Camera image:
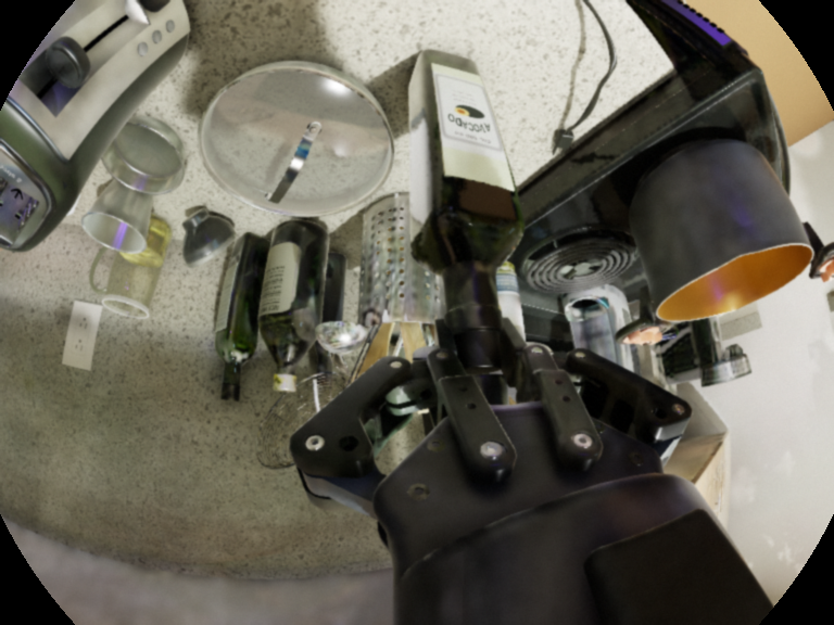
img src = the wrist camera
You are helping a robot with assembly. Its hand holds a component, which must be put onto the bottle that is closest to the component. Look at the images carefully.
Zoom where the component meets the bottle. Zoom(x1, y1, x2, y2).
zoom(430, 320, 540, 430)
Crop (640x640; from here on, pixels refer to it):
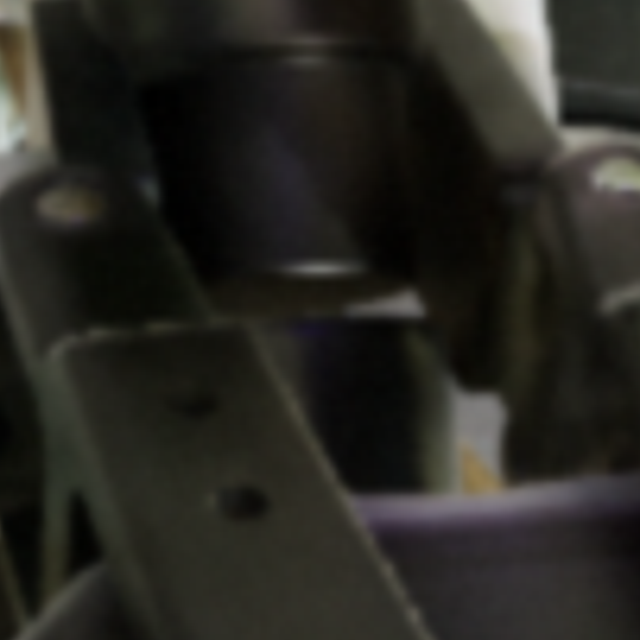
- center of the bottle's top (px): (274, 298)
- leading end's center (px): (275, 338)
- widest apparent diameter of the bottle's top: 287 px
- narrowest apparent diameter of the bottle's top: 43 px
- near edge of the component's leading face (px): (273, 314)
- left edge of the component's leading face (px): (101, 349)
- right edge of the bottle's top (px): (420, 286)
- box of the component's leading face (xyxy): [101, 311, 449, 361]
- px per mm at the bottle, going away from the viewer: 1.8
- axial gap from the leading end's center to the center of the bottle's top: 3 mm
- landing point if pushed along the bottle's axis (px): (272, 301)
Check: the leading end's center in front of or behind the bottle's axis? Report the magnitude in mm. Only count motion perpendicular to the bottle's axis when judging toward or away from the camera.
Hard to tell from this view: probably between 3 mm in front and 12 mm behind. I'd look again from closer, or from another side.
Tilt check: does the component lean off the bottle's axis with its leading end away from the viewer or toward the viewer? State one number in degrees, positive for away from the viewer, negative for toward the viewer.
0
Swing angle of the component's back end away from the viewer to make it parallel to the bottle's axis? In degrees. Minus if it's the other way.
0
